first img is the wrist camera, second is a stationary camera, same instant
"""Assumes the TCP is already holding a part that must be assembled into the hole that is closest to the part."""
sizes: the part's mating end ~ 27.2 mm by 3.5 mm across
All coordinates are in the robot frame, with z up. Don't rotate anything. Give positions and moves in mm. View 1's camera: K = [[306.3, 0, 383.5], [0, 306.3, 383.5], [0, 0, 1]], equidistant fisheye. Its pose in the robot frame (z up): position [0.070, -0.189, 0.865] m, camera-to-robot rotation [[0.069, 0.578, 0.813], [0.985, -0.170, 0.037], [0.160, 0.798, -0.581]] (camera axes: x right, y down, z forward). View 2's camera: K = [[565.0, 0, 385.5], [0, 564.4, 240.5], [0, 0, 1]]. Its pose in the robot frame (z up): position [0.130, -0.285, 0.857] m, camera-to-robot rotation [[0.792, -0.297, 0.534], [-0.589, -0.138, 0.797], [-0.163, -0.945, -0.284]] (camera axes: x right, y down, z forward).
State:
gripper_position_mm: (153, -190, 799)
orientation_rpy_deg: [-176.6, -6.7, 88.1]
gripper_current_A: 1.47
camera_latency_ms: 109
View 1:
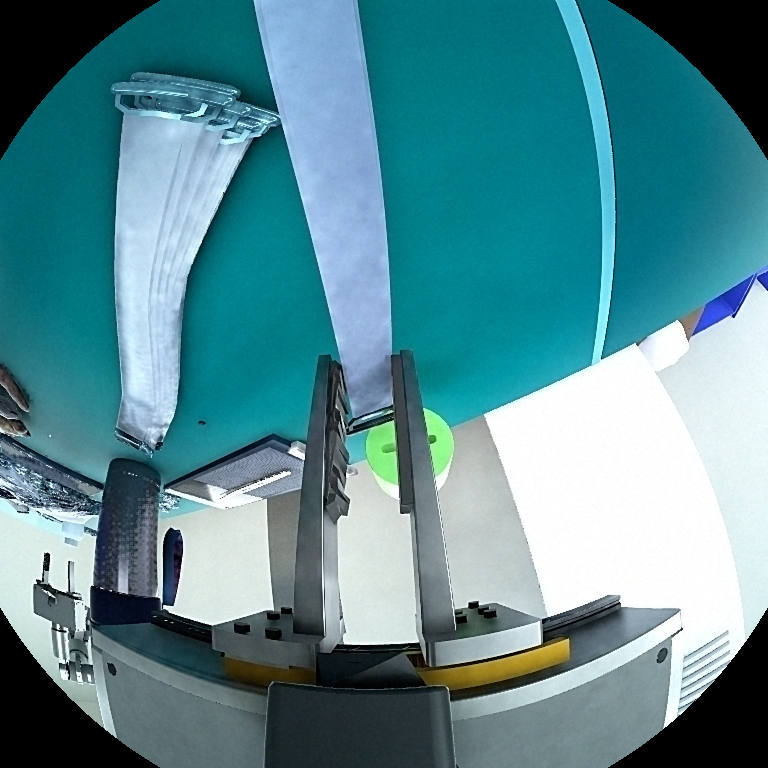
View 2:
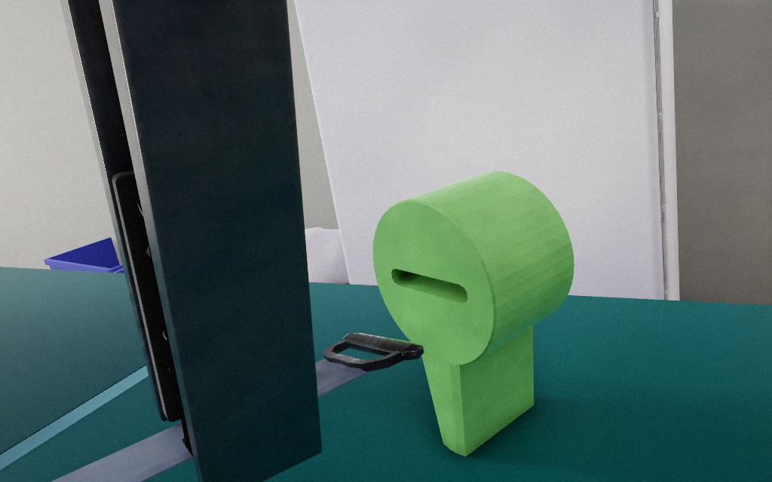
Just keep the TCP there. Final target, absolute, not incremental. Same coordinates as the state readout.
(153, -190, 799)
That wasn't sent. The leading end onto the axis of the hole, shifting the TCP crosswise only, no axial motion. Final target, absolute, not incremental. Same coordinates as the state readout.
(152, -176, 800)
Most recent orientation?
[-176.6, -6.7, 88.1]
